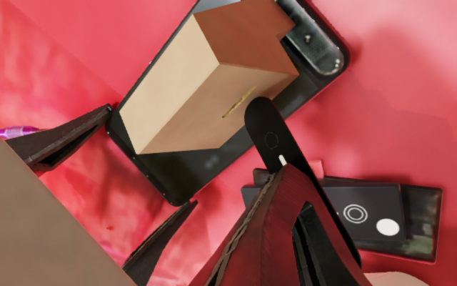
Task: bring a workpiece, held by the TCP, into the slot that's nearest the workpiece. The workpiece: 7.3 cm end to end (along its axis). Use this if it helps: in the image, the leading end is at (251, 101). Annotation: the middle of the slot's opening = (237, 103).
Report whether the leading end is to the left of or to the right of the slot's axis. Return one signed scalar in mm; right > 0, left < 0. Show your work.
Leading end at (251, 101), slot at (237, 103)
Gap along the axis ≈ 0.6 mm
Pushed straight in, it lands at (250, 100)
Its miss has a component of 12.9 px right
Scale that way ≈ 2.61 px/mm
Offset = 12.9 / 2.61 = 4.9 mm
So: 4.9
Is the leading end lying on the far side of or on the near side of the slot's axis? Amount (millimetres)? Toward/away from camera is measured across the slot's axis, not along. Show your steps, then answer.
Leading end at (251, 101), slot at (237, 103)
Gap along the axis ≈ 0.6 mm
Pushed straight in, it lands at (250, 100)
Its miss has a component of 3.5 px to the far side
Scale that way ≈ 1.06 px/mm
Offset = 3.5 / 1.06 = 3.3 mm
So: Far side, 3.3 mm
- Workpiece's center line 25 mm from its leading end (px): (281, 156)
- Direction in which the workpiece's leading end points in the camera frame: [-0.43, -0.85, 0.32]
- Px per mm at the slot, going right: 2.6
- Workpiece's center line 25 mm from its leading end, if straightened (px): (281, 156)
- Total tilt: 1°
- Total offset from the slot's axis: 6.0 mm
